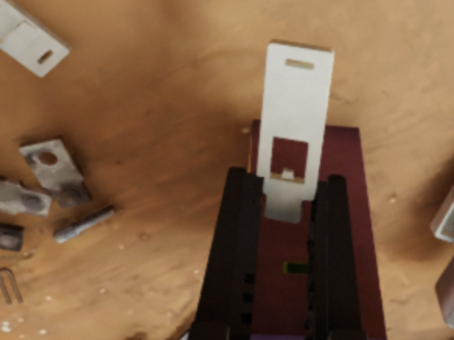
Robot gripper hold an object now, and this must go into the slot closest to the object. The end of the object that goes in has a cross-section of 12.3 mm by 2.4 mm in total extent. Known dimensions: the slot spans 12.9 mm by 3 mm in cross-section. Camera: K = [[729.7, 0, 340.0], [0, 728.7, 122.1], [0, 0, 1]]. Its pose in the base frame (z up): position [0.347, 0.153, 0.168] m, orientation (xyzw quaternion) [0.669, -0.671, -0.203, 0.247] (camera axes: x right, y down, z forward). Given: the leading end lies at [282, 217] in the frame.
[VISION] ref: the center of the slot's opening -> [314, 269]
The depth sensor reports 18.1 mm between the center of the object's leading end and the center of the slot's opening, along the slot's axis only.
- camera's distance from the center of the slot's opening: 17.0 cm

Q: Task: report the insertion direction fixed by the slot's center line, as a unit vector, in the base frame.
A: [-0.99, 0.13, 0.00]
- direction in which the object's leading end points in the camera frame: [-0.13, 0.87, 0.47]

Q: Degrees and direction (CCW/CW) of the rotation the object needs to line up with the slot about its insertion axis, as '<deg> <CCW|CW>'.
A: 11 CCW

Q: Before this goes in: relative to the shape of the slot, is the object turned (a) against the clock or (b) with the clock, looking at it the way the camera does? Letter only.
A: b

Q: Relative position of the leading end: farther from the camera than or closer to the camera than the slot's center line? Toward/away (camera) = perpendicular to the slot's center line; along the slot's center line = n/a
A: closer

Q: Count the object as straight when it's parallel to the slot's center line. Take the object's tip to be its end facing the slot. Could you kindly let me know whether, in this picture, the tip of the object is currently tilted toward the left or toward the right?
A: The tip is tilted toward the right.

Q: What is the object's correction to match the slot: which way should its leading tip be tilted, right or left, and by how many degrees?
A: Left, 2 degrees

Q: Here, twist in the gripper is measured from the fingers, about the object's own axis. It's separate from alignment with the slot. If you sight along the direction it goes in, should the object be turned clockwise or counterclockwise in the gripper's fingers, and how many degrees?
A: Counterclockwise, 9 degrees

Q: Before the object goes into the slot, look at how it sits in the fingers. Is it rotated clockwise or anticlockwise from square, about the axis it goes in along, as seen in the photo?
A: It's rotated clockwise from square.

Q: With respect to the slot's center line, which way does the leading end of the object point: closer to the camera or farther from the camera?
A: closer

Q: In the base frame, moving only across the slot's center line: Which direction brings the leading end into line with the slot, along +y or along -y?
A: -y

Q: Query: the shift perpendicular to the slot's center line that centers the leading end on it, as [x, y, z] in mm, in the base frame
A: [-1.2, -9.1, -2.5]
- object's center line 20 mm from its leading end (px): [291, 135]
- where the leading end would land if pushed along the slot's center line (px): [274, 275]

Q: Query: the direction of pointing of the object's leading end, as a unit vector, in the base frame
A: [-0.98, 0.12, 0.14]
